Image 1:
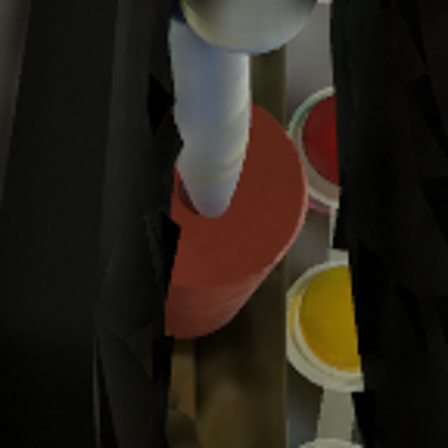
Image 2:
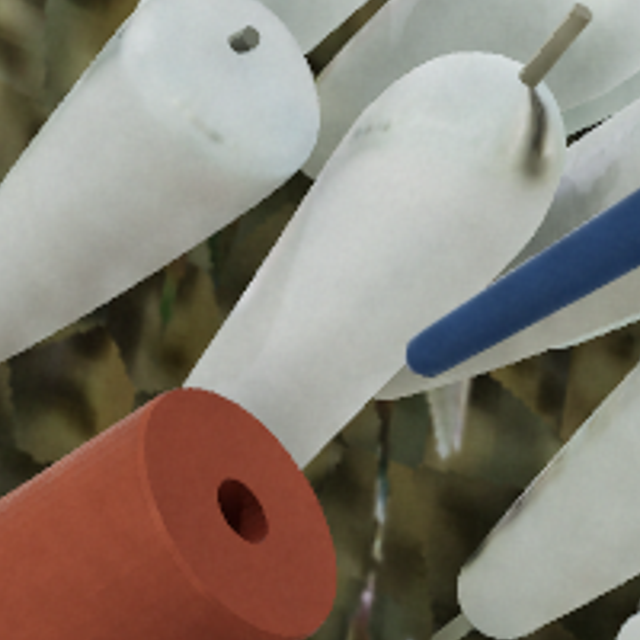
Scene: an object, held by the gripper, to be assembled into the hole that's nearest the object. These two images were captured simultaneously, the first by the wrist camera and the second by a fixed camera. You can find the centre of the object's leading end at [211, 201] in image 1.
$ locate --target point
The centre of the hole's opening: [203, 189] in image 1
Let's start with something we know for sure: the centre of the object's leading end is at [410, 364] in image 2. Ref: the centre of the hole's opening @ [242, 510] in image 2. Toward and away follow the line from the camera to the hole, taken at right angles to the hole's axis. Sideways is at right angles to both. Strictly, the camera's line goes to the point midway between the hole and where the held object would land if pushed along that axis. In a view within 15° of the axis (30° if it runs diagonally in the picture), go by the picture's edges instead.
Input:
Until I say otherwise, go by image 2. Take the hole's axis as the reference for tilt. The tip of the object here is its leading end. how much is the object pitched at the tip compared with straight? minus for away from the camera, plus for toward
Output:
-5°
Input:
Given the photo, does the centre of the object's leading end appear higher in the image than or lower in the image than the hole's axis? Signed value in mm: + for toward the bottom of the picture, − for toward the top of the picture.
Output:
-3
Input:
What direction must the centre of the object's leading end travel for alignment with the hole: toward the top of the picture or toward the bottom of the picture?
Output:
down
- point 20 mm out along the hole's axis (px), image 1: [189, 184]
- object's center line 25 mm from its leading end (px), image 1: [210, 173]
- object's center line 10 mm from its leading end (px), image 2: [512, 302]
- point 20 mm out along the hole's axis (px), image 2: [445, 384]
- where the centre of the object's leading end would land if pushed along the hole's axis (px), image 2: [223, 483]
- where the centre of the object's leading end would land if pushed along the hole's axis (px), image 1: [222, 204]
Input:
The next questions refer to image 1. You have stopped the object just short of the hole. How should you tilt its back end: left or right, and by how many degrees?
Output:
Left, 3°
